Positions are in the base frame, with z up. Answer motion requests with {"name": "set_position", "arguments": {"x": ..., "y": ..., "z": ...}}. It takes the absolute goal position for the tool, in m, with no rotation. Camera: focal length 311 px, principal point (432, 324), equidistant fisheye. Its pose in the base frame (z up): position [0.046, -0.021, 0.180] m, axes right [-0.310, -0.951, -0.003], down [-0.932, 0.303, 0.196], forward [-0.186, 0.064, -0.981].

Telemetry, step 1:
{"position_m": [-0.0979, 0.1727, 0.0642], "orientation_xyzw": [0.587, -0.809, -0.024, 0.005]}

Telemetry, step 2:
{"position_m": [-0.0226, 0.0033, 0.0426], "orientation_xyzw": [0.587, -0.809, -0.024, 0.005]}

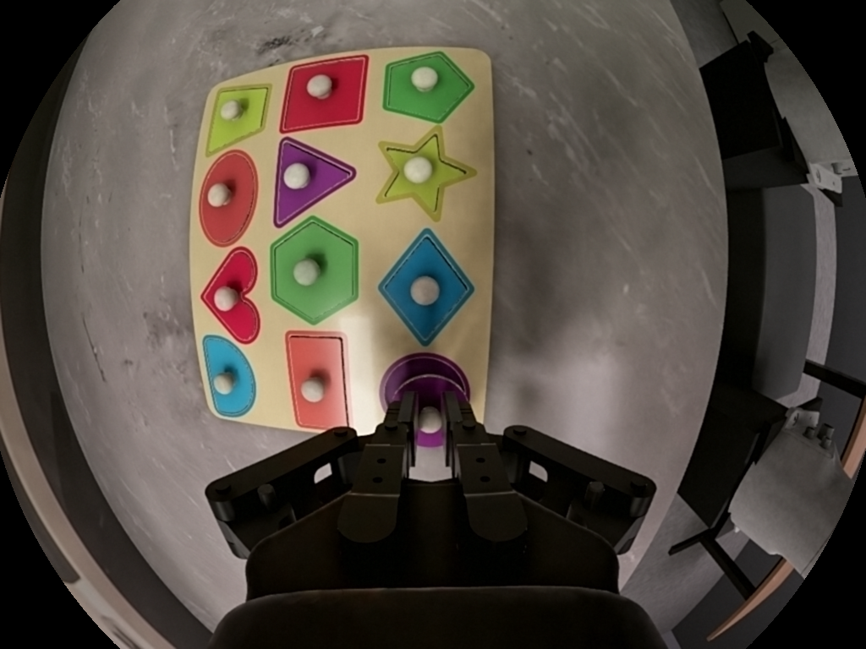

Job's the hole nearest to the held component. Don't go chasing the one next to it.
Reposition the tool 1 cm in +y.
{"name": "set_position", "arguments": {"x": -0.0226, "y": 0.0133, "z": 0.0426}}

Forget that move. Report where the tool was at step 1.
[-0.0979, 0.1727, 0.0642]

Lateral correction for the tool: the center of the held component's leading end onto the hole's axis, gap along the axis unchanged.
{"name": "set_position", "arguments": {"x": -0.0141, "y": 0.0035, "z": 0.0426}}
